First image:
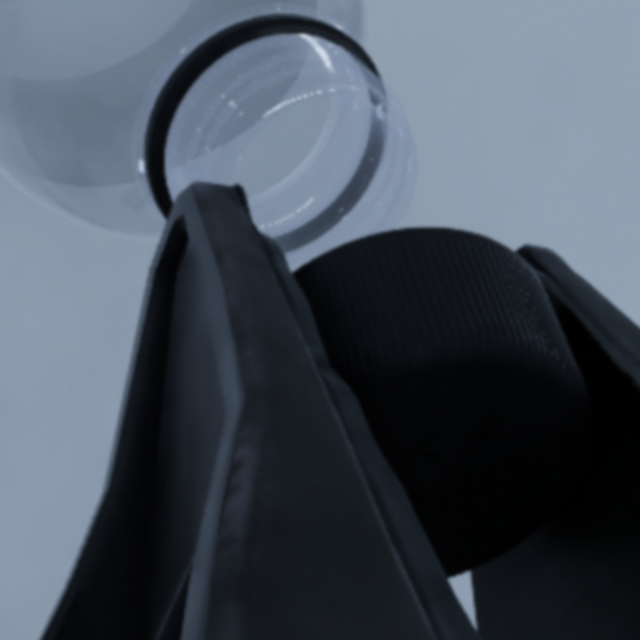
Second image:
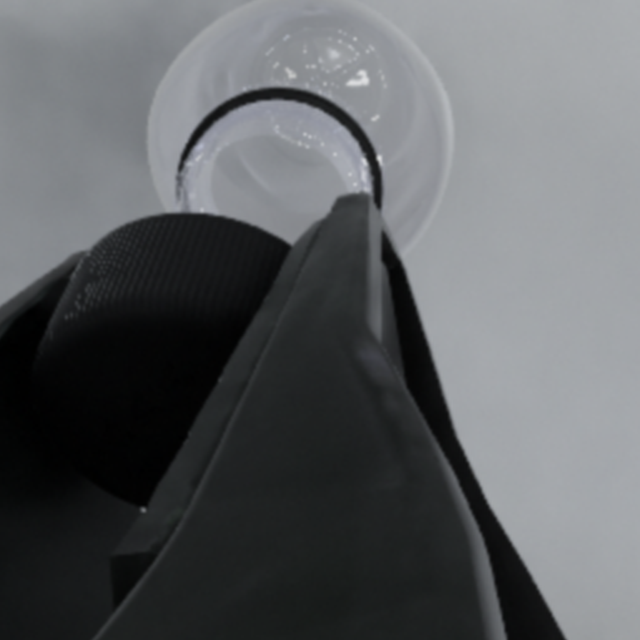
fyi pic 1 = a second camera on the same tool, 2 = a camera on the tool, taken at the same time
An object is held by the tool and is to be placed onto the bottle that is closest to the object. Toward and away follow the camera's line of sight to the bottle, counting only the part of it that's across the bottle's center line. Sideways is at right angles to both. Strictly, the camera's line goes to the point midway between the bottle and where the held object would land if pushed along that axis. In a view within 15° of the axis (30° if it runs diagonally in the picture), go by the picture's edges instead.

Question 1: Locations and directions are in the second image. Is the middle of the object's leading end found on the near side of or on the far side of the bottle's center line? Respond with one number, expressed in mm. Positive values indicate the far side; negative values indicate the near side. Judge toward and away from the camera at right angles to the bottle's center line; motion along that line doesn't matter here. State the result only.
6.1

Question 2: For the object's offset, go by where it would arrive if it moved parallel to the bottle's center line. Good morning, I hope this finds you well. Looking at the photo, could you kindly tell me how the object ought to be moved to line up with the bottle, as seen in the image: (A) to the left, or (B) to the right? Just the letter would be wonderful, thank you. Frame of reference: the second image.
B

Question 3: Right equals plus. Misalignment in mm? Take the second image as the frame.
-1.7 mm

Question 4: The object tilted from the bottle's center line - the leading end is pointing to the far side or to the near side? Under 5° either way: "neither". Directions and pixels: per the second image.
near side

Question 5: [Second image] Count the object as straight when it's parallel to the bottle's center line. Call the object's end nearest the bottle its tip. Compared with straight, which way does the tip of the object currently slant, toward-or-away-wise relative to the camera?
Toward the camera
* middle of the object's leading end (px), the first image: (392,352)
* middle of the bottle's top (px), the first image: (321,188)
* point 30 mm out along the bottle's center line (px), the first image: (454,320)
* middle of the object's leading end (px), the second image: (205,331)
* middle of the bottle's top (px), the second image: (270,215)
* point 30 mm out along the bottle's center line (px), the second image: (241,288)
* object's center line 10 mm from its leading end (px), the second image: (185,398)
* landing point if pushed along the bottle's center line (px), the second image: (241,251)
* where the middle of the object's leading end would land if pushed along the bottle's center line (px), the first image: (270,215)
